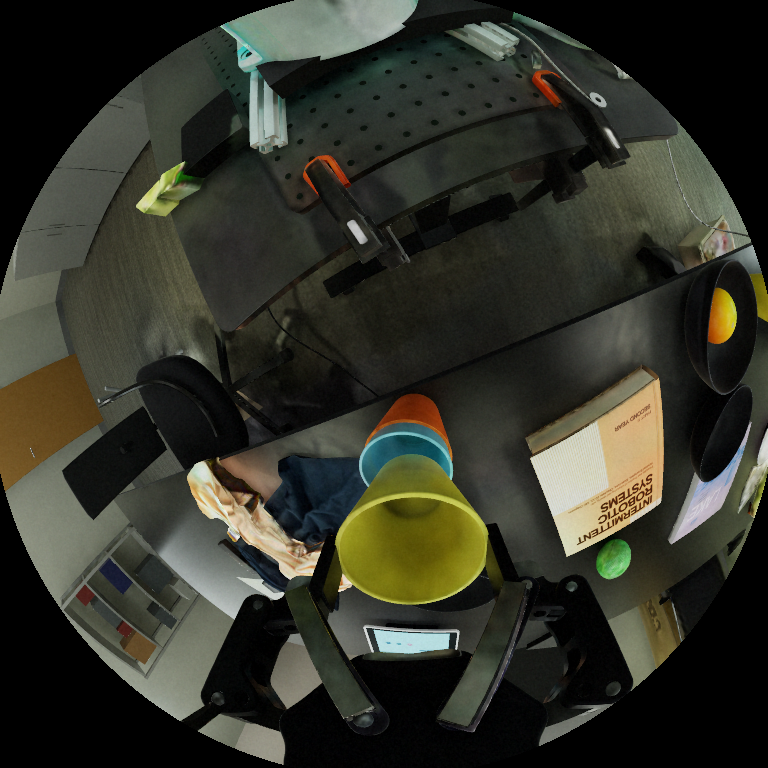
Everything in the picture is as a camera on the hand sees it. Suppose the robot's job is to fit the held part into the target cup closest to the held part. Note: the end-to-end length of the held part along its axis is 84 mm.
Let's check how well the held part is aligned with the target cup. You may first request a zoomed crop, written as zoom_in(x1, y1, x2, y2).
zoom_in(260, 370, 530, 640)
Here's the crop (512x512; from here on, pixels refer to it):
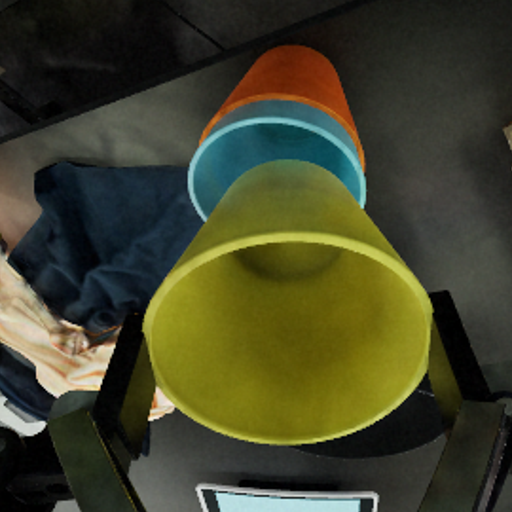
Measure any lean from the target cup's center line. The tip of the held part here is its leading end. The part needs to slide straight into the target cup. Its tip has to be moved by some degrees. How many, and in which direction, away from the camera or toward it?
16 degrees, toward the camera.
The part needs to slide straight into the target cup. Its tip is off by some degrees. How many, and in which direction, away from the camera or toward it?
16 degrees, away from the camera.
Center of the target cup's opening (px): [275, 194]
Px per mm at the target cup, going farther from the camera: 1.7
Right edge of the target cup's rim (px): [359, 205]
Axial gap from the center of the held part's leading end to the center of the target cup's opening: 17.3 mm
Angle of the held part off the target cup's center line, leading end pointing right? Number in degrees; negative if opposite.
-4
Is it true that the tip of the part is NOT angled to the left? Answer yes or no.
no
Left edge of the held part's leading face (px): [219, 212]
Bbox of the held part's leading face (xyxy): [219, 158, 355, 277]
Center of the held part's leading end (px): [287, 221]
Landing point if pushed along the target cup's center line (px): [290, 194]
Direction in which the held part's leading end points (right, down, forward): [0.08, -0.09, 0.99]
